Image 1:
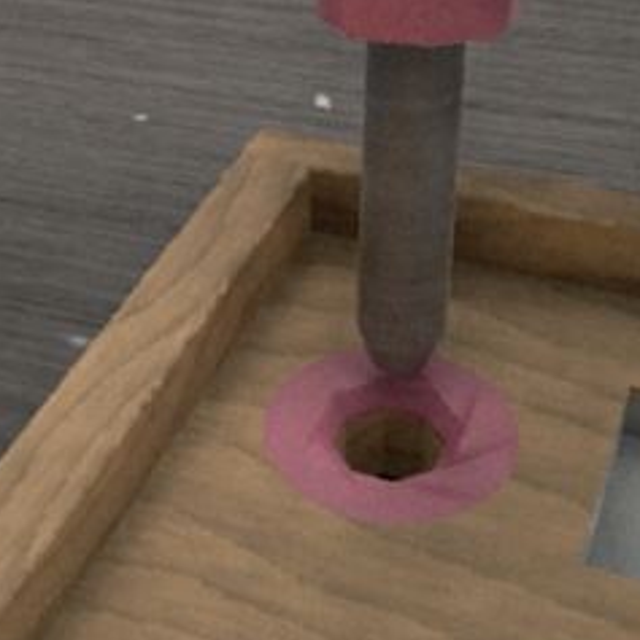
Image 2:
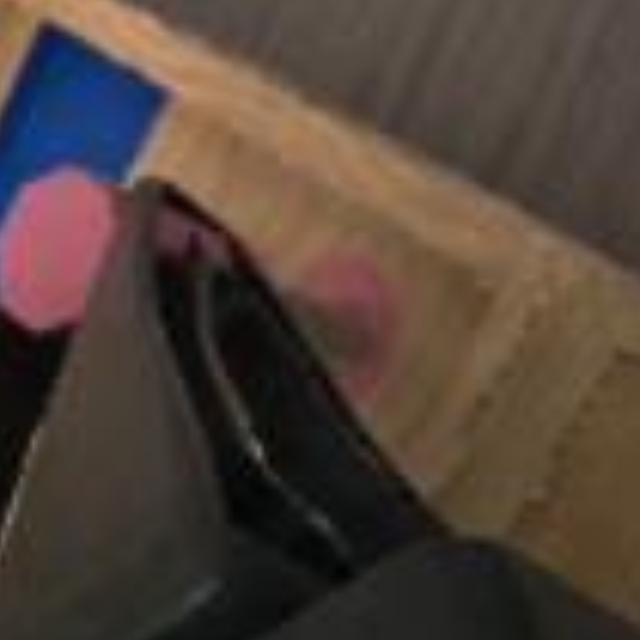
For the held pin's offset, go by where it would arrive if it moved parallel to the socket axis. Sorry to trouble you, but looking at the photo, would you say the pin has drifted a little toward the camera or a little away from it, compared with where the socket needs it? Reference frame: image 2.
toward
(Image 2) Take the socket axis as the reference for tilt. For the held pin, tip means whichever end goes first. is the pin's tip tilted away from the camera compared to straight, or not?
yes
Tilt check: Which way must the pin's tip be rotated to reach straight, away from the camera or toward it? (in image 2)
The tip must be rotated 10° toward the camera.
